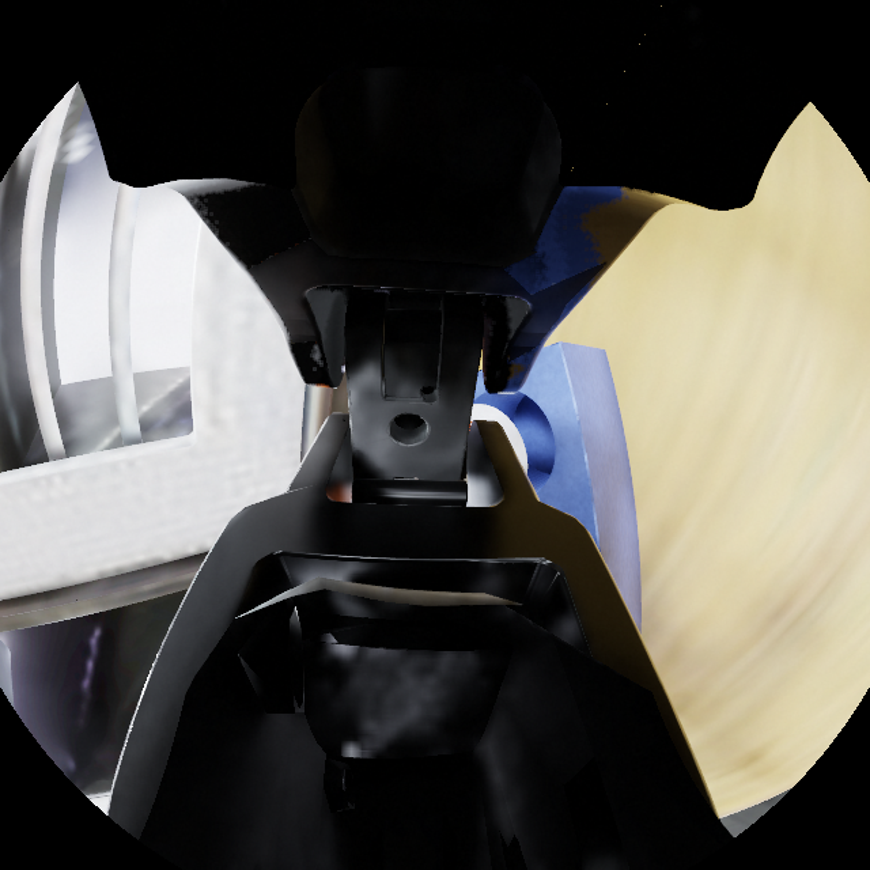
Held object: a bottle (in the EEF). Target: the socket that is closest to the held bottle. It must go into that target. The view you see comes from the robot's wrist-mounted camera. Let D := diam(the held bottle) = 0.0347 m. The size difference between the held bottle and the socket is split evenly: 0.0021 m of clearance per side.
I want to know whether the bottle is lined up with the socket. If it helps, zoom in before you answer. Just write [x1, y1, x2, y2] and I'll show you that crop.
[400, 370, 640, 610]
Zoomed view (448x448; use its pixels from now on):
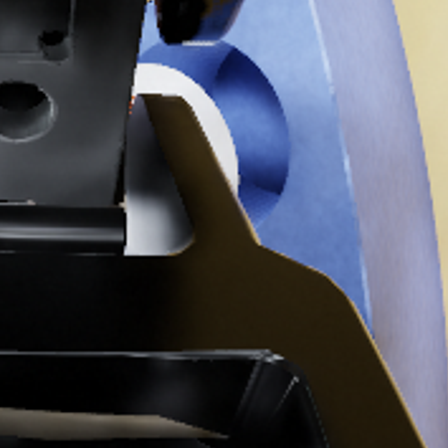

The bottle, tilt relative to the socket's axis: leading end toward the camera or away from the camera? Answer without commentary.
Toward

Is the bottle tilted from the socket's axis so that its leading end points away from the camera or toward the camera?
Toward

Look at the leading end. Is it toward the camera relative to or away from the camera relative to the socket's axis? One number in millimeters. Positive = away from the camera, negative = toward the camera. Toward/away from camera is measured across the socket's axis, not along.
2

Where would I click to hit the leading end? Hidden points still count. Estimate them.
(157, 164)

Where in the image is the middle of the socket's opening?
(194, 141)

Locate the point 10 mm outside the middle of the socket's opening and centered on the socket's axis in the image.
(161, 151)

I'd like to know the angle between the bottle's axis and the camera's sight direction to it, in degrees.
44°

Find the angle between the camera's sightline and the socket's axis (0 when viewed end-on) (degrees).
36°

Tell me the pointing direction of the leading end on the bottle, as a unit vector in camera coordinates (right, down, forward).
[0.76, -0.16, 0.63]

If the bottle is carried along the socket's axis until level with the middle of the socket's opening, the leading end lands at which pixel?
(189, 153)

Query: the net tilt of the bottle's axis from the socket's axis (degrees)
4°
